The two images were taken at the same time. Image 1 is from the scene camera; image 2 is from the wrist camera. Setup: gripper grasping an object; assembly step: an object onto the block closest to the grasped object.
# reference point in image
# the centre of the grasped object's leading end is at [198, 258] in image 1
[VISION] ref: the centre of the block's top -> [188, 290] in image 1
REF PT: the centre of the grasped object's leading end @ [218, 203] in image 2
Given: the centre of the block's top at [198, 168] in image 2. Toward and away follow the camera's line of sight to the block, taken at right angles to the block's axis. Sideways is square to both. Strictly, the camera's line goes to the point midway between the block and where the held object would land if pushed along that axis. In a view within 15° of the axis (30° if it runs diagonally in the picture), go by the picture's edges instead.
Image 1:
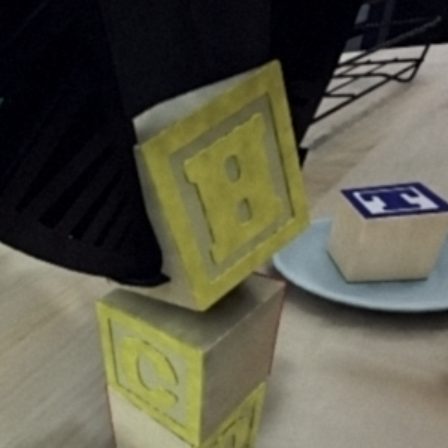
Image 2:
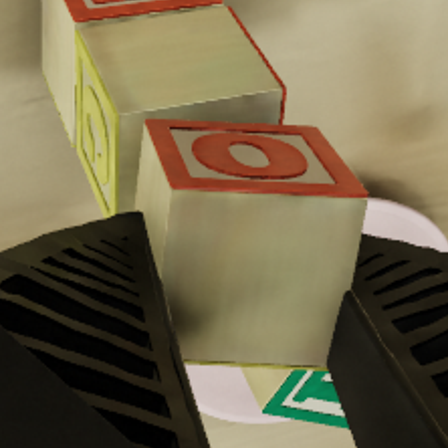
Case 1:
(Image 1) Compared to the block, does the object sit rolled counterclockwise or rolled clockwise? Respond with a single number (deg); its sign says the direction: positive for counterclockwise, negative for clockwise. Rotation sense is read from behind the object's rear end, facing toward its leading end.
-8.3
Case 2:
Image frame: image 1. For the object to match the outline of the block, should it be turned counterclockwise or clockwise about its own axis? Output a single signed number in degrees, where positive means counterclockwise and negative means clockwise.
8.3
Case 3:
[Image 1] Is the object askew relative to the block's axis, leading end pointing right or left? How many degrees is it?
17.9 degrees right
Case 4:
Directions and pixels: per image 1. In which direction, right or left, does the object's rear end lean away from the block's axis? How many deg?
17.9 degrees left
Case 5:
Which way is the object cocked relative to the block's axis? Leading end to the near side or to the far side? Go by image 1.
Near side
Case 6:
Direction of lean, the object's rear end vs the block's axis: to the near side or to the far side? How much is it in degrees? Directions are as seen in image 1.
2.6 degrees to the far side
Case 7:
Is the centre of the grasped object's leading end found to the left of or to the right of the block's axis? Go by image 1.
Right
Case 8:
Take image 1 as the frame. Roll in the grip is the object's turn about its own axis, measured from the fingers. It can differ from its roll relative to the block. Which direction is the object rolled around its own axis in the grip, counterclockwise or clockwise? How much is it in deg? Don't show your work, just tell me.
0.3 degrees clockwise
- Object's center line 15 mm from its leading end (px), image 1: [175, 192]
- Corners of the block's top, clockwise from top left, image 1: [96, 299], [178, 248], [286, 280], [202, 351]
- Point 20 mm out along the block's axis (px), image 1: [189, 204]
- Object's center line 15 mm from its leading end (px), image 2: [236, 241]
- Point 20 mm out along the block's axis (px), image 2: [237, 241]
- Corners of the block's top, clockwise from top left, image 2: [117, 116], [287, 89], [272, 216], [116, 242]
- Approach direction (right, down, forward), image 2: [-0.15, -0.60, 0.78]
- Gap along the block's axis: 8.1 mm
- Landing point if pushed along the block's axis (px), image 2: [203, 175]
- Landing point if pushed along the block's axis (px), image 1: [197, 291]
